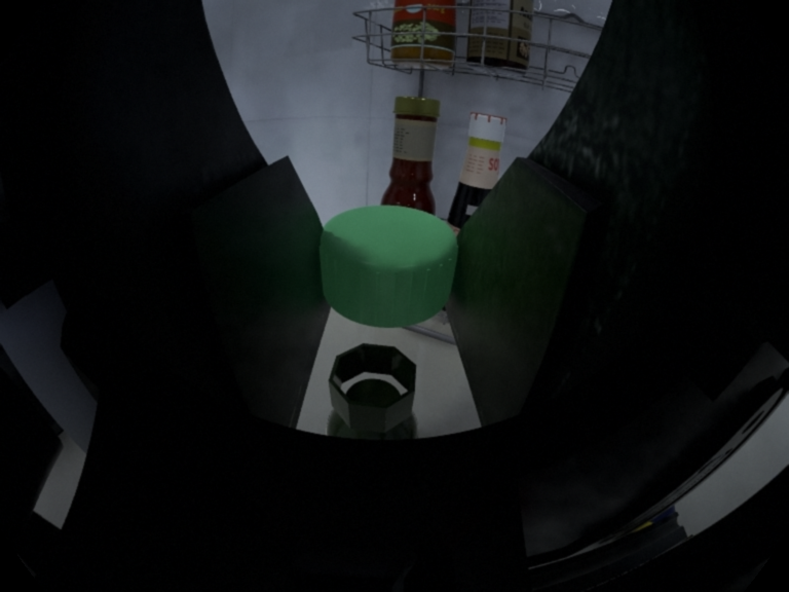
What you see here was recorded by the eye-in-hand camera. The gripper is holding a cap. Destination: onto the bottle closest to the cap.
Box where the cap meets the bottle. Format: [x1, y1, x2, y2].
[220, 180, 560, 520]
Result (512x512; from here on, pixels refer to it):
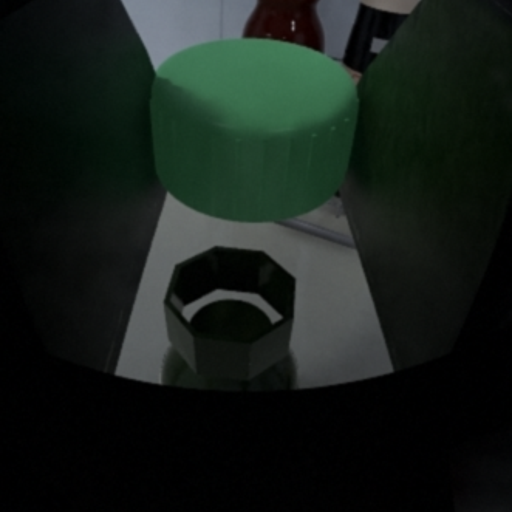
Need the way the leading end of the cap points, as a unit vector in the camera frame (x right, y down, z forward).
[-0.06, 0.79, 0.61]
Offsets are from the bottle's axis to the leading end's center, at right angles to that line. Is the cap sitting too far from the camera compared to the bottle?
Yes
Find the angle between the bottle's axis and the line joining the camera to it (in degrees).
42°
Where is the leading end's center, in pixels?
(250, 158)
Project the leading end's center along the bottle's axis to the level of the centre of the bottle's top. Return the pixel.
(244, 279)
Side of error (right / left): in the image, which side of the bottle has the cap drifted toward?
Right
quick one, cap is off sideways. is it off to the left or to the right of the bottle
to the right
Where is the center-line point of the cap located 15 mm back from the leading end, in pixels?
(254, 88)
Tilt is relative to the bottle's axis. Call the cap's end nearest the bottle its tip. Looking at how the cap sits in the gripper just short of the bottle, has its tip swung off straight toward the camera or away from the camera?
Its tip has swung 4° away from the camera.
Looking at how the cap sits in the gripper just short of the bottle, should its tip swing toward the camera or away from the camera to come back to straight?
Its tip should swing 4° toward the camera.
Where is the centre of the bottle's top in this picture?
(231, 290)
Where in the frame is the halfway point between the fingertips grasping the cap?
(252, 104)
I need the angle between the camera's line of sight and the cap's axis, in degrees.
54°
